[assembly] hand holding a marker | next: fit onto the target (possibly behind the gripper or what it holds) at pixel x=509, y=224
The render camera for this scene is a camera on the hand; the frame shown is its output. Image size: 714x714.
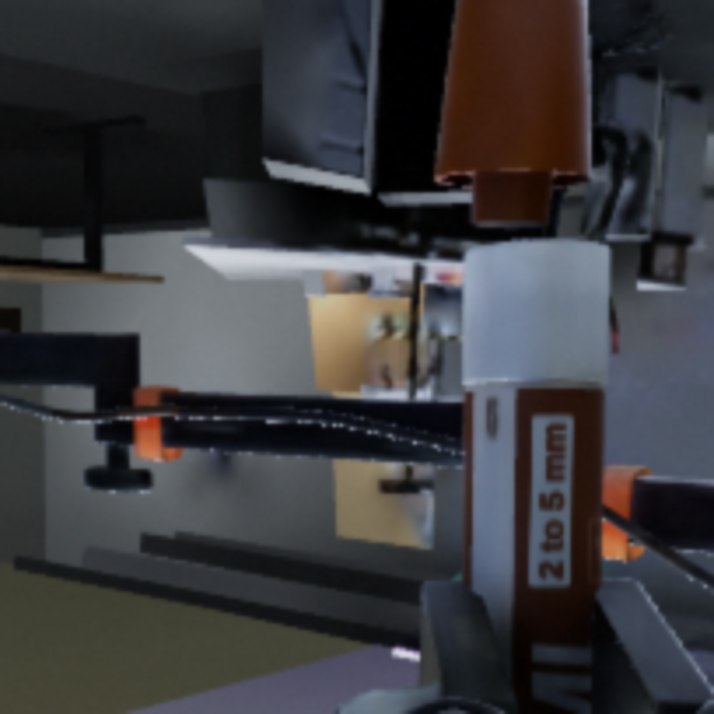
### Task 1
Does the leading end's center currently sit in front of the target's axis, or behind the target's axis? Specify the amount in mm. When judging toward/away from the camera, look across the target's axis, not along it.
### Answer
Unclear from this view: somewhere between 7 mm in front and 13 mm behind. A closer look or another angle would help.
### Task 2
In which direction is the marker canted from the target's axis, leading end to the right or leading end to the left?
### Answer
left
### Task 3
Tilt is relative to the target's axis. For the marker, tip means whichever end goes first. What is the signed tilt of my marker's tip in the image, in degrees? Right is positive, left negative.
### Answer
-2°
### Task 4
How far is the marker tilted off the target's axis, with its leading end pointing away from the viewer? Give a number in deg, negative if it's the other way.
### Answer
5
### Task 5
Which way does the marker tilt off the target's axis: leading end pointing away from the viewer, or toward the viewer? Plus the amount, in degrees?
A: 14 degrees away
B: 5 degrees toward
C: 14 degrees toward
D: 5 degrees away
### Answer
D
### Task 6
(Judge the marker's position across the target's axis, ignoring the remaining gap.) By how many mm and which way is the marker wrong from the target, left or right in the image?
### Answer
3 mm right
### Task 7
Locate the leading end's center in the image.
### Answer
(536, 250)
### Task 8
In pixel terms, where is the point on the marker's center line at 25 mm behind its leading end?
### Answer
(533, 452)
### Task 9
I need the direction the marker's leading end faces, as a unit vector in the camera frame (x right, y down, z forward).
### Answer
[0.00, -1.00, -0.09]
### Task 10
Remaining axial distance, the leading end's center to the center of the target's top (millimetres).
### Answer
3 mm
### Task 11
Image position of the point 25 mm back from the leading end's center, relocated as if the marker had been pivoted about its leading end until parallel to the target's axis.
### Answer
(525, 451)
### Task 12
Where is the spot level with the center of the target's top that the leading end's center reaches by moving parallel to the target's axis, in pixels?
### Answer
(537, 228)
